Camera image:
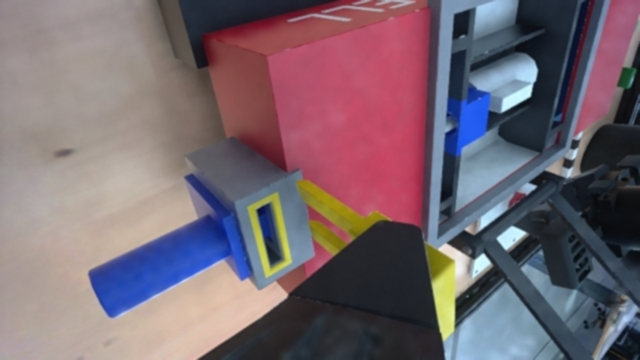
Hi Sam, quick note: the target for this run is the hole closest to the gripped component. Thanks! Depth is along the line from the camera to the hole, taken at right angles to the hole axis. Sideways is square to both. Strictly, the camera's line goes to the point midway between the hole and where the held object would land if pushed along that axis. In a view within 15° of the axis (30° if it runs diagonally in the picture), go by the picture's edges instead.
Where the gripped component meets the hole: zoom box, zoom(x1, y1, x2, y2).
zoom(200, 40, 520, 360)
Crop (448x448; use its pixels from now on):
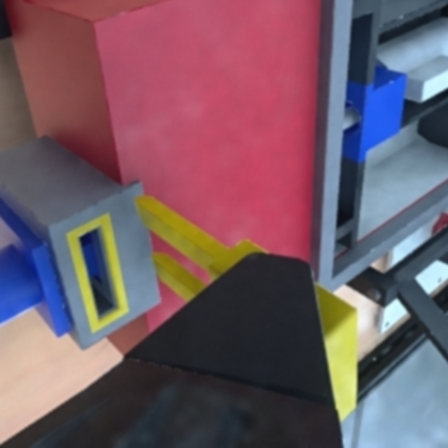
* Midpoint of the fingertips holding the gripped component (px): [272, 330]
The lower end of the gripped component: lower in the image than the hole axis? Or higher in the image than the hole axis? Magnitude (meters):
Higher, 0.0160 m
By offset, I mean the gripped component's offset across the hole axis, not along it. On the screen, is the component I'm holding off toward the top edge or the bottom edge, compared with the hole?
top
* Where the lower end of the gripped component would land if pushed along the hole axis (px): [138, 226]
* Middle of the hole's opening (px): [100, 275]
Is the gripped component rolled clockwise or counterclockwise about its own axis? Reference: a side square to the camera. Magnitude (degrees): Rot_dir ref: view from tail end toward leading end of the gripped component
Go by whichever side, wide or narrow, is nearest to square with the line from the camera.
Clockwise, 27°
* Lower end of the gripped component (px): [146, 232]
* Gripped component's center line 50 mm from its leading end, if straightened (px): [294, 343]
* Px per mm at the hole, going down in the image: 3.9
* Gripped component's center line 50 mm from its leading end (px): [294, 344]
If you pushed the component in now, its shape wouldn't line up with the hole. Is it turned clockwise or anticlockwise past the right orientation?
It's turned anticlockwise past it.
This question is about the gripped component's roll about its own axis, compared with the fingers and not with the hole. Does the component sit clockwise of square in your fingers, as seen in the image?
No
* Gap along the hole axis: 0.0034 m
